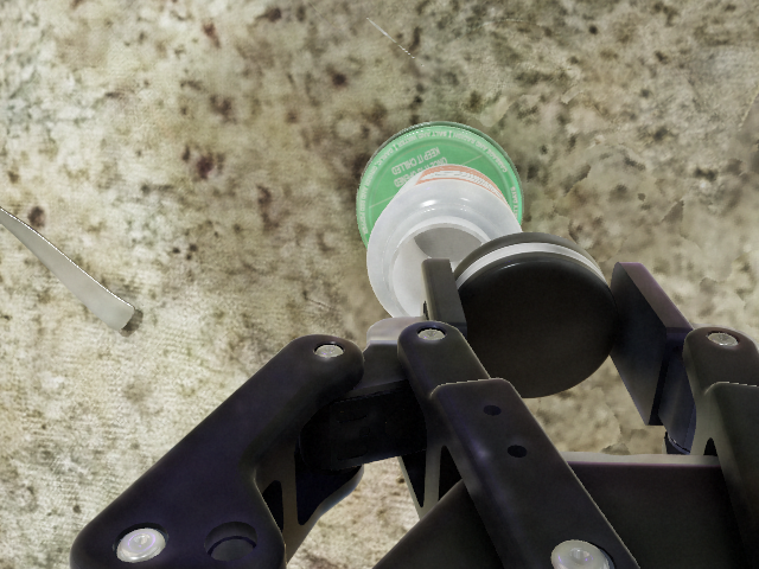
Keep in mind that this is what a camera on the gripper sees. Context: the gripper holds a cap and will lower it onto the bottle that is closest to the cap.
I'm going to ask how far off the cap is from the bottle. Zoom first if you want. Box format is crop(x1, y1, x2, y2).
crop(309, 50, 759, 500)
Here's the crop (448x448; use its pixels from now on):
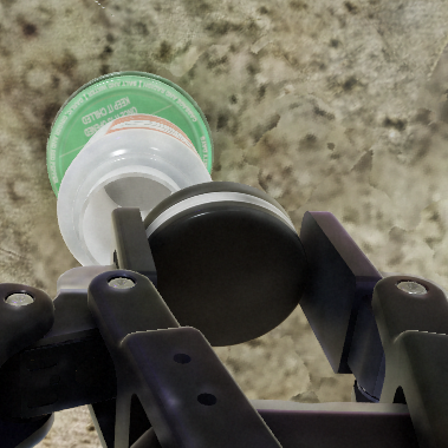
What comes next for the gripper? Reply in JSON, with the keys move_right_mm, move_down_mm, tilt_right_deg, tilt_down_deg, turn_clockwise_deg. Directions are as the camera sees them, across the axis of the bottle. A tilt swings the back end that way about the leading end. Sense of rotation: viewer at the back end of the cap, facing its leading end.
{"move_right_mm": -19.9, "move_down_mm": -0.6, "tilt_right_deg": -4, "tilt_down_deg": -18, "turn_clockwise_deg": 0}
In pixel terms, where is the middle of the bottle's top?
(134,227)
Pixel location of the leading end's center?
(212,250)
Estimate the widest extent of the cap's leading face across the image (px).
163
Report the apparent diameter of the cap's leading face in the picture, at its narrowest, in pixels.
132
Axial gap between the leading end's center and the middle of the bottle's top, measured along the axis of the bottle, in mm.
Unclear when looking along the axis: probably 17 to 38 mm. A side view would help.
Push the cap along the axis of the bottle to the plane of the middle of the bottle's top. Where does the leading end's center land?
(205,231)
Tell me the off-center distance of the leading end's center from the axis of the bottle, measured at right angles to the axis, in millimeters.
19.9
